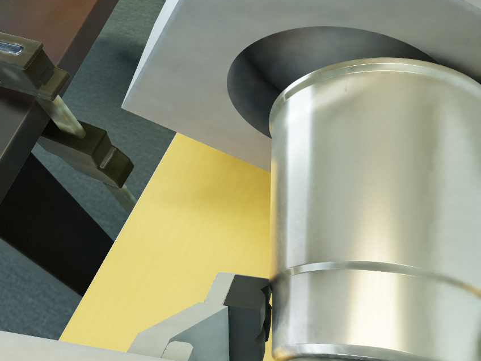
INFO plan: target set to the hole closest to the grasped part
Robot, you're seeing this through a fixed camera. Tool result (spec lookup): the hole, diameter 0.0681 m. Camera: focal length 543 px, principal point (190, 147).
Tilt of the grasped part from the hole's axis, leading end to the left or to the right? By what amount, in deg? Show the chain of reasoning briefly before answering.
Leading end at (377, 127)
50 mm back along its center line: (374, 291)
If it were straight, that would be at (353, 289)
The difference has a component of 20.3 px to the right
At about 4.15 px/mm, that's 20.3 / 4.15 = 4.9 mm
Its tail end leans asin(4.9 / 50) = 6° that way, so its leading end points to the left
Answer: Left, 6°
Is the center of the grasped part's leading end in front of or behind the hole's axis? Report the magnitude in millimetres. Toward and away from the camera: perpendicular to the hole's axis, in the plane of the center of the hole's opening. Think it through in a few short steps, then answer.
Leading end at (377, 127), hole at (335, 104)
Gap along the axis ≈ 3.9 mm
Pushed straight in, it lands at (378, 116)
Its miss has a component of 6.8 px away from the viewer
Scale that way ≈ 1.86 px/mm
Offset = 6.8 / 1.86 = 3.7 mm
Answer: Behind, 3.7 mm
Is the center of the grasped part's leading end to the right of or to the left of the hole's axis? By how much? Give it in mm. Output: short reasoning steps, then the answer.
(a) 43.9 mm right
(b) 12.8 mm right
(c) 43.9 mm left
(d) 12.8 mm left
Leading end at (377, 127), hole at (335, 104)
Gap along the axis ≈ 3.9 mm
Pushed straight in, it lands at (378, 116)
Its miss has a component of 44.2 px to the right
Scale that way ≈ 3.44 px/mm
Offset = 44.2 / 3.44 = 12.8 mm
Answer: b
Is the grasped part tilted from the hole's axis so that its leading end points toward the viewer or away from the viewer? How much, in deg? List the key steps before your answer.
If it were straight, the grasped part would be seen about 57° from end-on
It's seen about 56° from end-on
Its tail end leans 57 - 56 = 1° toward the viewer, so its leading end points away from the viewer
Answer: Away, 1°
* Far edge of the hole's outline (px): (330, 158)
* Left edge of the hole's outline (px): (227, 89)
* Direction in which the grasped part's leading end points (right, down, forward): [0.18, -0.85, 0.50]
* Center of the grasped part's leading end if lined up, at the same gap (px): (333, 114)
